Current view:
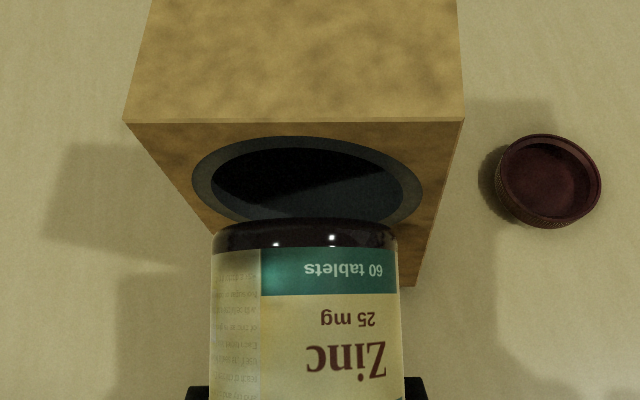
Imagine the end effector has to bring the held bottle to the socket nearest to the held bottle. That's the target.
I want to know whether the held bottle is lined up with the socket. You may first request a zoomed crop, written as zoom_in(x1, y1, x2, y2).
zoom_in(50, 30, 420, 400)
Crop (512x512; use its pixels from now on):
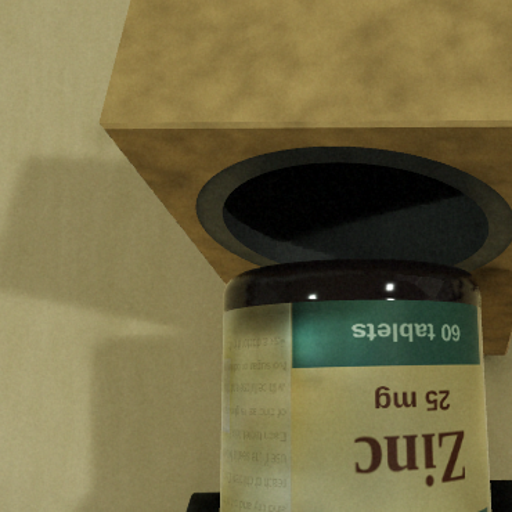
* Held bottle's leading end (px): x=352, y=275
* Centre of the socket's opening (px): x=355, y=230
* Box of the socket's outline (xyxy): [222, 162, 489, 278]
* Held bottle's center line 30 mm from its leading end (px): x=355, y=441
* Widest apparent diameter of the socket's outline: 267 px
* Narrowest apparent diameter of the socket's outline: 114 px
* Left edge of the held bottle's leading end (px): x=230, y=278
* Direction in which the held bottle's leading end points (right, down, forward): [-0.02, -0.98, 0.20]
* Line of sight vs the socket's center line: 65°
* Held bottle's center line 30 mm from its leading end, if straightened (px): x=340, y=440
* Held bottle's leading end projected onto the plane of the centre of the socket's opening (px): x=354, y=246
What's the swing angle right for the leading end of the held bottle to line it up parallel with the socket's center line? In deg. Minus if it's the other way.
5
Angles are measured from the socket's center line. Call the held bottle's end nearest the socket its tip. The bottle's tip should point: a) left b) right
b
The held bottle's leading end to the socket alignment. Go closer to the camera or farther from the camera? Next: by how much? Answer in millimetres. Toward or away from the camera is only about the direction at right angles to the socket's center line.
Closer, 7.3 mm
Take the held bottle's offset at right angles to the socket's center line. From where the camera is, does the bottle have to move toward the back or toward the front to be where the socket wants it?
front
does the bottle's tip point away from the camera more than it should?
no
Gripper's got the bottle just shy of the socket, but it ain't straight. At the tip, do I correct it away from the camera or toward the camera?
Away
